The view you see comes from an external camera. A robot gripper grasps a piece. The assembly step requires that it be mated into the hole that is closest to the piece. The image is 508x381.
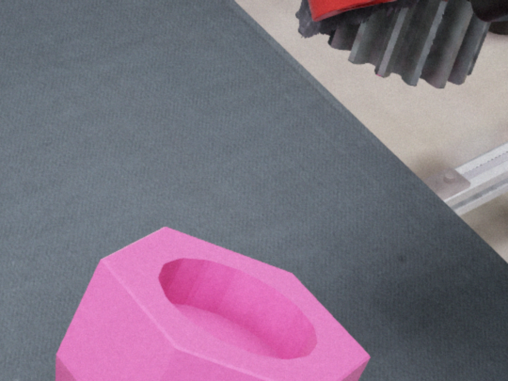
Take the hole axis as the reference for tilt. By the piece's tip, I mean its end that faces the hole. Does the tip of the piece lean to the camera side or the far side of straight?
It leans to the far side, by 6.4°.

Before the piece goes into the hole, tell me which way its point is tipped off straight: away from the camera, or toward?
Away

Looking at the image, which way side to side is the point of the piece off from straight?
Right

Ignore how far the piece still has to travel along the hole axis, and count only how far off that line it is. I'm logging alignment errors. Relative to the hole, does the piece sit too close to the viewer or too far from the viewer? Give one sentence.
It sits too far from the viewer.

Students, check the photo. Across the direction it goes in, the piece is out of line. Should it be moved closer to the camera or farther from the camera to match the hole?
Closer
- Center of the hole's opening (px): (238, 307)
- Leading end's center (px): (395, 49)
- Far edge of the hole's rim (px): (254, 276)
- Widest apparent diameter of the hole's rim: 173 px
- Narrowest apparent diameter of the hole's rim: 71 px
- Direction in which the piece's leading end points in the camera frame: [-0.28, 0.83, 0.48]
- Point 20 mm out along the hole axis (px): (269, 246)
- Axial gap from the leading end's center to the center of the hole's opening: 77.0 mm
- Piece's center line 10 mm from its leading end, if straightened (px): (411, 16)
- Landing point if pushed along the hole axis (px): (274, 285)
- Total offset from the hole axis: 25.1 mm
